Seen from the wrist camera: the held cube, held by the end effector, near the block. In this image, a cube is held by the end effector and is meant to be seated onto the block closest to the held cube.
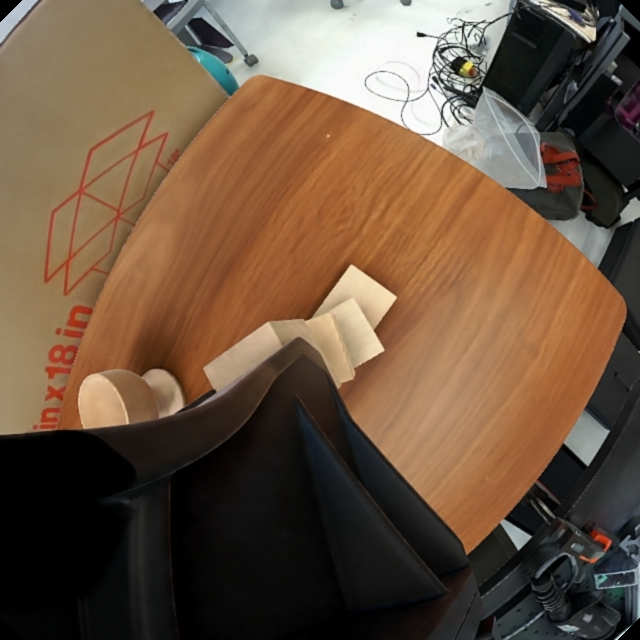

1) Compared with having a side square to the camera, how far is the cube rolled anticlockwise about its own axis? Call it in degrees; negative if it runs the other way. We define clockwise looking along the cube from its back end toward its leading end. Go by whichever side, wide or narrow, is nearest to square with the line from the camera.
3
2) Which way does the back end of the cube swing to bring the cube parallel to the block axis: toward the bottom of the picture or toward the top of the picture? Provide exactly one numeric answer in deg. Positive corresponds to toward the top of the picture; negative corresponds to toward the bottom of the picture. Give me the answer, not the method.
4
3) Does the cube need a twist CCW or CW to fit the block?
It needs an 11° twist CW.
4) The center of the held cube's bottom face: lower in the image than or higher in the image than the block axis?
Lower
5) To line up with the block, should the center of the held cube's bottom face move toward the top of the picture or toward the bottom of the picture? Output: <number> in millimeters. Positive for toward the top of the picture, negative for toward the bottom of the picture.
4.6
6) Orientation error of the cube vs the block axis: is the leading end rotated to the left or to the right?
Right
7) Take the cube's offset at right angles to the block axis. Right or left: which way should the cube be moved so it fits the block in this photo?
right
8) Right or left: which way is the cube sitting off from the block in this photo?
left
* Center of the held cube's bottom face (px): [291, 370]
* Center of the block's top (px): [309, 356]
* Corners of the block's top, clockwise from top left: [266, 334], [330, 311], [354, 379], [289, 400]
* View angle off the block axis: 12°
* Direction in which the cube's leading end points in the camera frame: [0.30, -0.04, 0.95]
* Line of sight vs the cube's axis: 26°
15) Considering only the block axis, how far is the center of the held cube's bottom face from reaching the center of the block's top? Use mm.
Hard to tell when looking along the axis: about 6 to 19 mm. A side view would help.
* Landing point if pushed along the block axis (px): [296, 367]
